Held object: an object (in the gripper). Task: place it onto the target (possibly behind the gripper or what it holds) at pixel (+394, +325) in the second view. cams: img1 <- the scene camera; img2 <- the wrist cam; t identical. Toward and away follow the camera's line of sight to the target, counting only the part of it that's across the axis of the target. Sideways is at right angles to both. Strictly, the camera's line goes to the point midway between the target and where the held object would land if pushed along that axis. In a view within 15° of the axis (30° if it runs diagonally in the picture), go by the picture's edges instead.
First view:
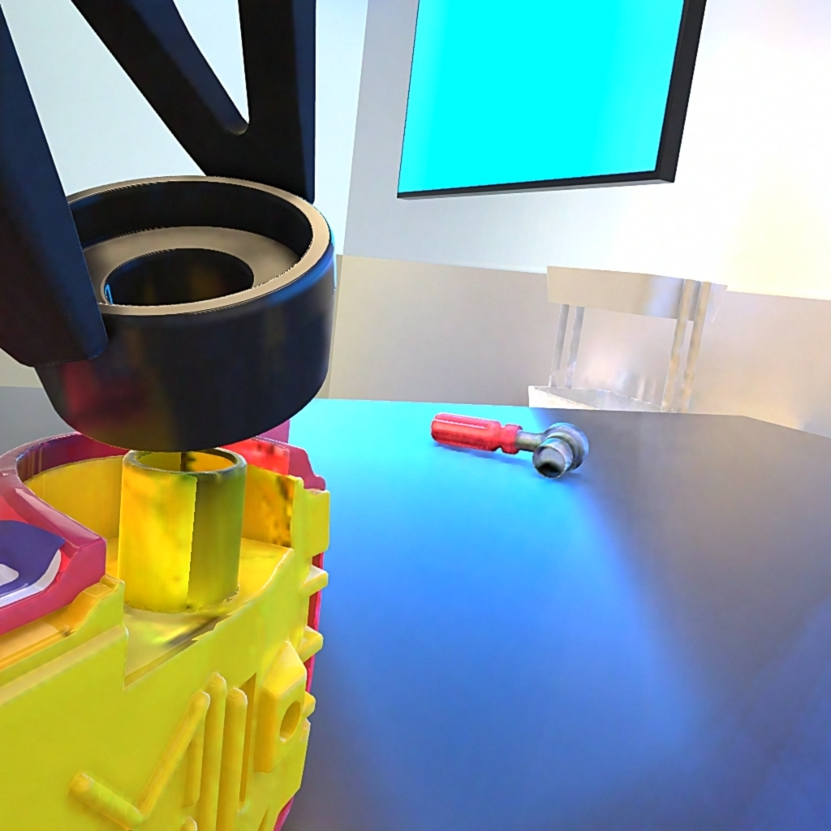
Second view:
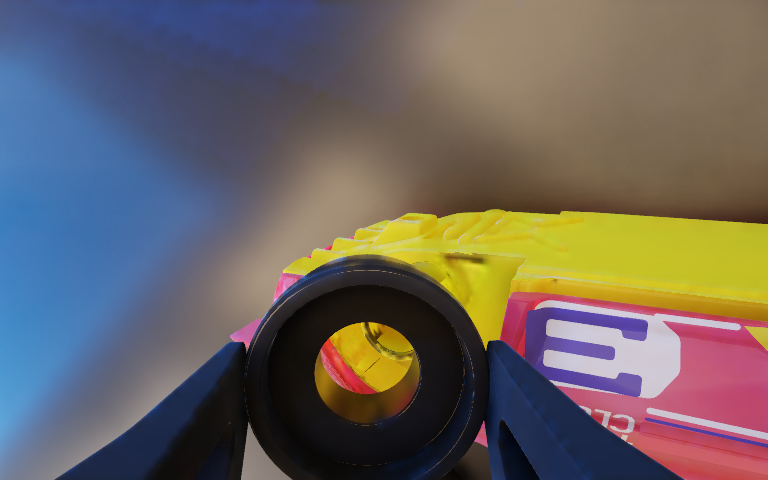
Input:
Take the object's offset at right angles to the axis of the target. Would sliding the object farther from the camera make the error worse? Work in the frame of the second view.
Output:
No

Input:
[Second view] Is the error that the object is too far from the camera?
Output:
No

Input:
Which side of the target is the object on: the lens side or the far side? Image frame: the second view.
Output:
the lens side

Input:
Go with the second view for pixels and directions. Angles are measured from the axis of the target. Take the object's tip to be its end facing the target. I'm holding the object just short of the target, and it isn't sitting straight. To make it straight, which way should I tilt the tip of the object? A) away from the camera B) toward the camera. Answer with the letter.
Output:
B

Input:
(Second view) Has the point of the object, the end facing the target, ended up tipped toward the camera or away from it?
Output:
Away from it
